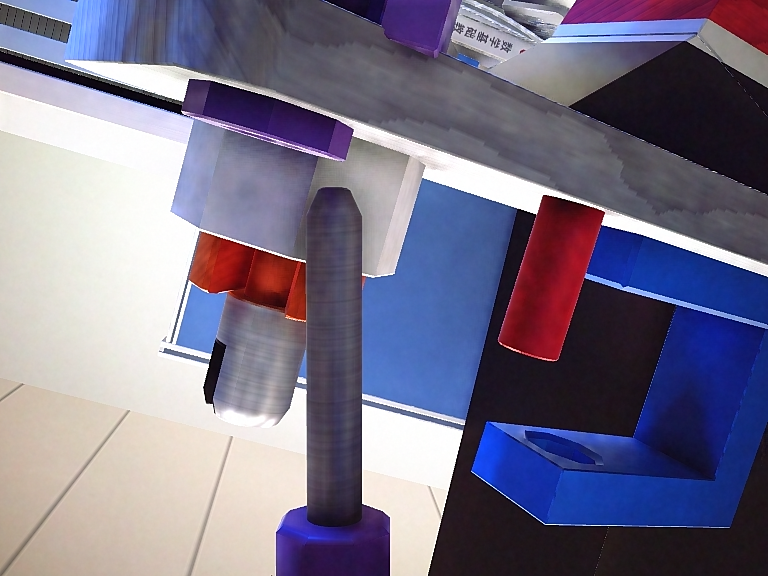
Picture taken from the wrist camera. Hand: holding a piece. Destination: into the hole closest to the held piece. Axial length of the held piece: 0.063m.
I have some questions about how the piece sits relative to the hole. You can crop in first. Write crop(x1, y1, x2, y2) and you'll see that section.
crop(160, 50, 570, 460)
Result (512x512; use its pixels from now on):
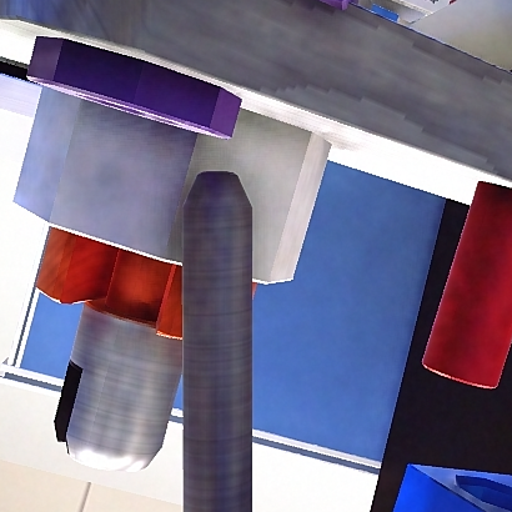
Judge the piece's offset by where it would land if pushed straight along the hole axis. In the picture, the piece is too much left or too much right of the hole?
Too much right
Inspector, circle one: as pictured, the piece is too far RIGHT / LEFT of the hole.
Right
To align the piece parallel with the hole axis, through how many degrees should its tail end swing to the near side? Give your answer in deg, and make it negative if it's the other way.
-5
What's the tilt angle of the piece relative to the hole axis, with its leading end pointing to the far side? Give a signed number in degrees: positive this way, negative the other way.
5
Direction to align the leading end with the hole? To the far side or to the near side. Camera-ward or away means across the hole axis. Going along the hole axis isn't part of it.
near side
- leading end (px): (217, 172)
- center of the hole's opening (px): (130, 110)
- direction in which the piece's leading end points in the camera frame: [0.00, -1.00, -0.06]
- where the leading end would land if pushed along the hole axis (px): (226, 140)
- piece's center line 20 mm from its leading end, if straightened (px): (163, 364)
